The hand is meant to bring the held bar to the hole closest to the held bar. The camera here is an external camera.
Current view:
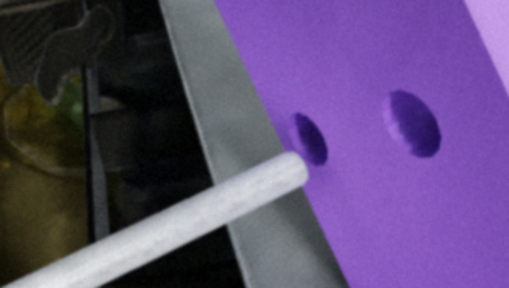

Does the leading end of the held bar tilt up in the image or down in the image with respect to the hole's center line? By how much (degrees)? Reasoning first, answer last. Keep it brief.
Leading end at (299, 166)
50 mm back along its center line: (121, 250)
If it were straight, that would be at (128, 262)
The difference has a component of 14.1 px up in the image
At about 4.44 px/mm, that's 14.1 / 4.44 = 3.2 mm
Its back end leans asin(3.2 / 50) = 4° that way, so its leading end points down in the image
Answer: 4° down

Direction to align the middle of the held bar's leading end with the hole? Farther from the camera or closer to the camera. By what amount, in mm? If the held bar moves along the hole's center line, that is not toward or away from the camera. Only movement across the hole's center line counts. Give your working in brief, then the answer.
Leading end at (299, 166), hole at (307, 139)
Gap along the axis ≈ 6.0 mm
Pushed straight in, it lands at (317, 155)
Its miss has a component of 0.4 px closer to the camera
Scale that way ≈ 1.98 px/mm
Offset = 0.4 / 1.98 = 0.2 mm
Answer: 0.2 mm farther
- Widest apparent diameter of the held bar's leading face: 37 px
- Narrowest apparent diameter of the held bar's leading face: 17 px
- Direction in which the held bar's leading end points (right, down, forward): [0.89, -0.36, 0.29]
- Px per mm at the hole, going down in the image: 4.0
